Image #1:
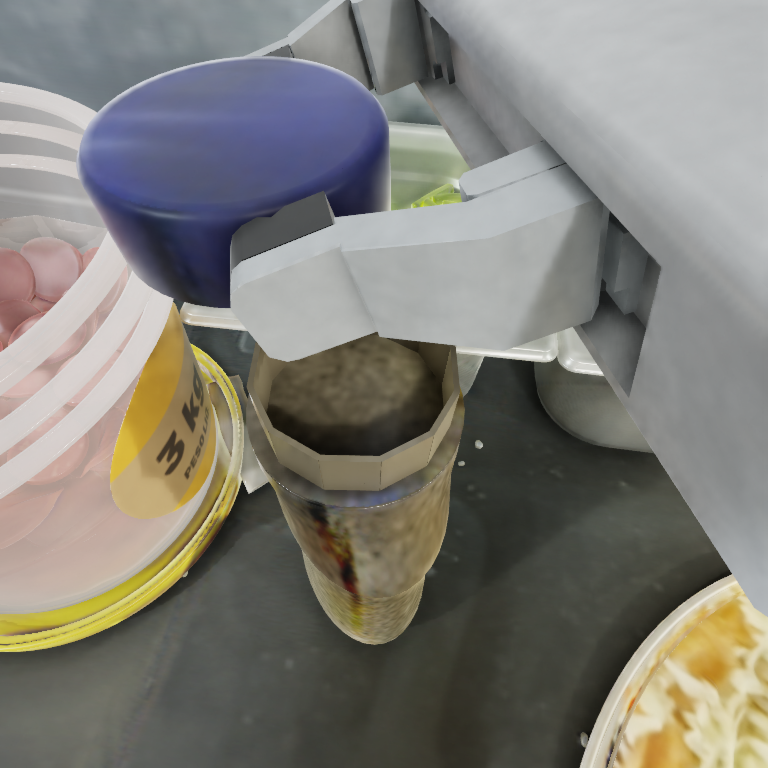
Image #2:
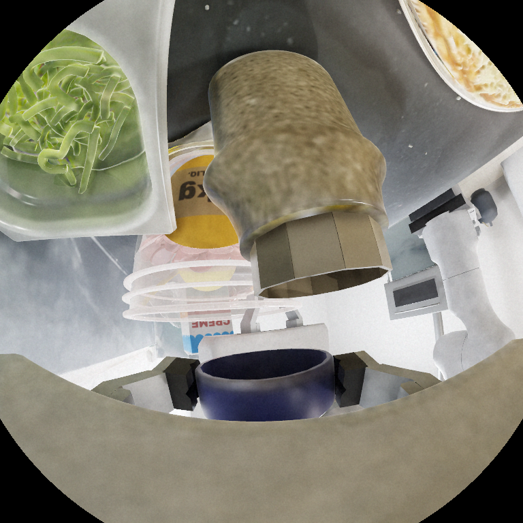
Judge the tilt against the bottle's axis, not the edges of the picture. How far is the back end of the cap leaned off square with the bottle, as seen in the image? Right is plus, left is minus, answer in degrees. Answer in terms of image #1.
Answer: -3°
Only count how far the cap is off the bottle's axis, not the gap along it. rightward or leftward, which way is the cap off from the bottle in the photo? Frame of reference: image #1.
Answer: leftward
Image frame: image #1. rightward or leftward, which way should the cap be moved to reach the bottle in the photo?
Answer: rightward
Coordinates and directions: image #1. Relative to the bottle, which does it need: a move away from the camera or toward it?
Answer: toward
